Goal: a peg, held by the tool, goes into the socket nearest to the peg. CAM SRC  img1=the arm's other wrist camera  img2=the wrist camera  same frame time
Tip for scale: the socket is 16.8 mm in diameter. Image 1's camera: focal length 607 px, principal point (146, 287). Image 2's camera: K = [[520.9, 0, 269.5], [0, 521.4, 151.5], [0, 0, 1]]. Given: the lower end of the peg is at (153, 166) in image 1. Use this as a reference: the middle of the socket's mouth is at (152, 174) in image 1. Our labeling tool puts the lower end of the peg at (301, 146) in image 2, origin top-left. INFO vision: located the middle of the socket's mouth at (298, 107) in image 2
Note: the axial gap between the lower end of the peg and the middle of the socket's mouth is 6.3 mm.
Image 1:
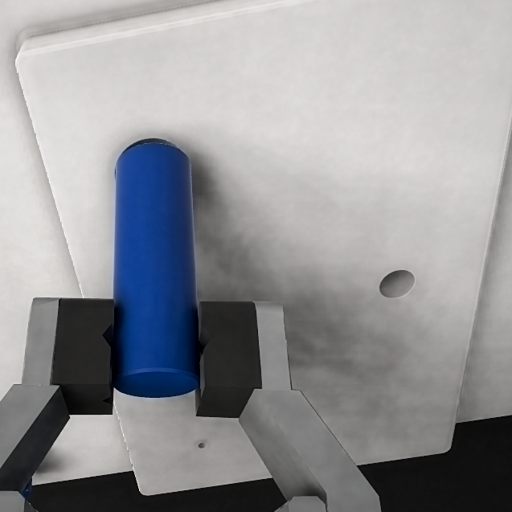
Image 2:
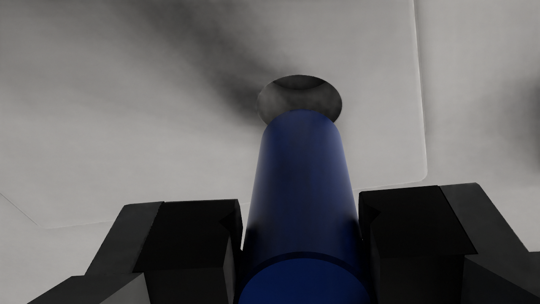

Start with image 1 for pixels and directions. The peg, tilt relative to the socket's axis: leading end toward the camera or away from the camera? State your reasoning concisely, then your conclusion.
If it were straight, the peg would be seen about 25° from end-on
It's seen about 52° from end-on
Its rear end leans 52 - 25 = 27° away from the camera, so its leading end points toward the camera
Answer: Toward
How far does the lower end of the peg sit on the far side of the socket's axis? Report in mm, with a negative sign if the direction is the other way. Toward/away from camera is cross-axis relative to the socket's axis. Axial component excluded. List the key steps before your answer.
Image 1: leading end at (153, 166), socket at (152, 174)
Image 2: leading end at (301, 146), socket at (298, 107)
Let g be the gap along the axis, d the offset away from image 1's camera, and s the offset to the right in image 1
s ≈ 0.4 mm
In image 1 it looks -1.6 mm out along the axis: 0.43 g + 0.9 d = -1.6
In image 2 it looks 7.8 mm out along the axis: 0.72 g - 0.69 d + 0.13 s = 7.8
Solving: g = 6.2 mm, d = -4.7 mm
Answer: -4.7
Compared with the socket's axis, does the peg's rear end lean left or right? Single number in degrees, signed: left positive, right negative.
5
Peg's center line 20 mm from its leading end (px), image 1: (154, 246)
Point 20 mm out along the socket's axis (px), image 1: (157, 216)
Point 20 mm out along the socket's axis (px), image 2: (298, 189)
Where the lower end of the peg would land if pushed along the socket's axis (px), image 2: (301, 123)
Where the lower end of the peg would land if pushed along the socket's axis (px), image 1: (151, 154)
